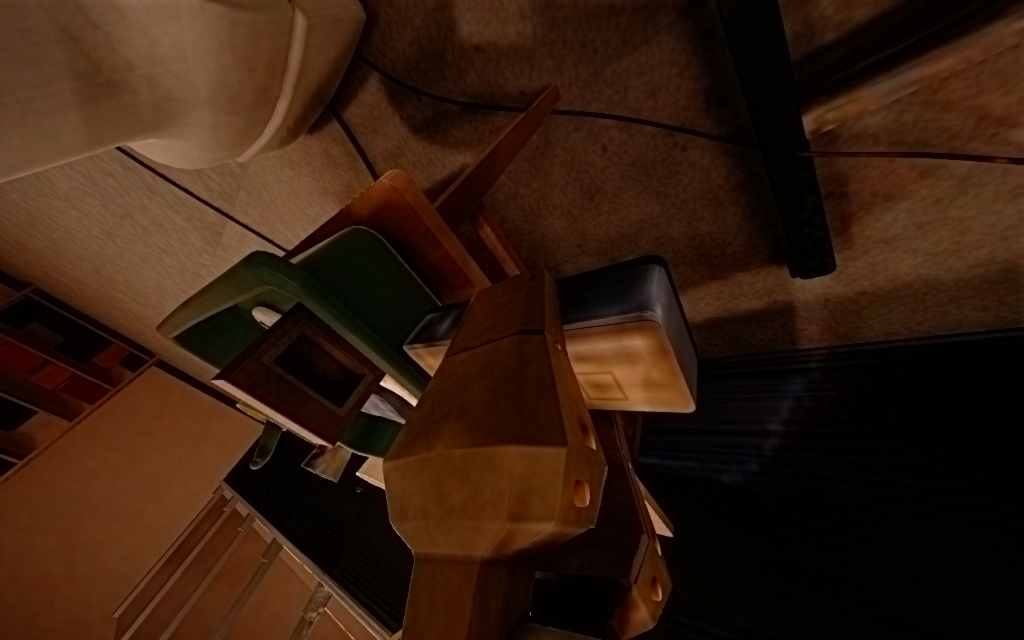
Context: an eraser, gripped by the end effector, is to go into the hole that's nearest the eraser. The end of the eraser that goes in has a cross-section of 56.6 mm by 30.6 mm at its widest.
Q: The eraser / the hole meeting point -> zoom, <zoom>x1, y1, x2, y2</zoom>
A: <zoom>250, 20, 820, 590</zoom>
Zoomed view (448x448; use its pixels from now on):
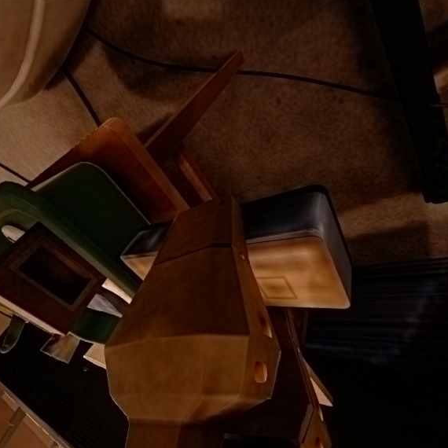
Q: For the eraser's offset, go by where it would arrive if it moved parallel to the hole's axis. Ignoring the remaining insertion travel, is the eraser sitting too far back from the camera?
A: Yes.
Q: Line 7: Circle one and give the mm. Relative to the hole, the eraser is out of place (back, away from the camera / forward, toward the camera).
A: Back, away from the camera, 24.7 mm
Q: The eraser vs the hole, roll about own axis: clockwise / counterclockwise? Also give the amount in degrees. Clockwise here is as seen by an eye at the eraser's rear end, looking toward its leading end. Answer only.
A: 0 degrees
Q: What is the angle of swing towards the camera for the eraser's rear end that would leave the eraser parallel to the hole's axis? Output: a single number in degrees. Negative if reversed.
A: -1
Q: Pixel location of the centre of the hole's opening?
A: [58, 274]
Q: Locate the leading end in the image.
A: [153, 265]
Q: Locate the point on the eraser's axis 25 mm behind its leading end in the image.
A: [175, 263]
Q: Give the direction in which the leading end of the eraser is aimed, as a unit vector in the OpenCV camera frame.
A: [-0.77, 0.13, 0.62]
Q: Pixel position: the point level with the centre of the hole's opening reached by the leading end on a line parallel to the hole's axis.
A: [84, 271]
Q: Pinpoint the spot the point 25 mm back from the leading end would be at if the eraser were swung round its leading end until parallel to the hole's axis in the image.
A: [176, 263]
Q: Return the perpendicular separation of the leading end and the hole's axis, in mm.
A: 24.7
